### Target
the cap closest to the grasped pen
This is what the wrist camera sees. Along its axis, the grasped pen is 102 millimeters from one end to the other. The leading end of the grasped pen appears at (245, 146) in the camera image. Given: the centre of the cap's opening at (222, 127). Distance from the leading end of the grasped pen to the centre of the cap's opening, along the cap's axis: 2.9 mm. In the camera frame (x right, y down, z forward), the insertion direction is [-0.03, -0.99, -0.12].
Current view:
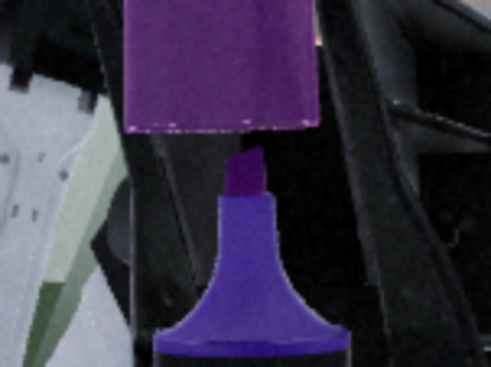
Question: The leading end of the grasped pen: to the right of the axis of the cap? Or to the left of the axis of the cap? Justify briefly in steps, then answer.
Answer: Leading end at (245, 146), cap at (222, 127)
Gap along the axis ≈ 2.9 mm
Pushed straight in, it lands at (244, 126)
Its miss has a component of 22.5 px to the right
Scale that way ≈ 7.27 px/mm
Offset = 22.5 / 7.27 = 3.1 mm
Answer: right
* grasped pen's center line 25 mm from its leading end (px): (251, 326)
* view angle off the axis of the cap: 86 degrees
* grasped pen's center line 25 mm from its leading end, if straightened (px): (250, 327)
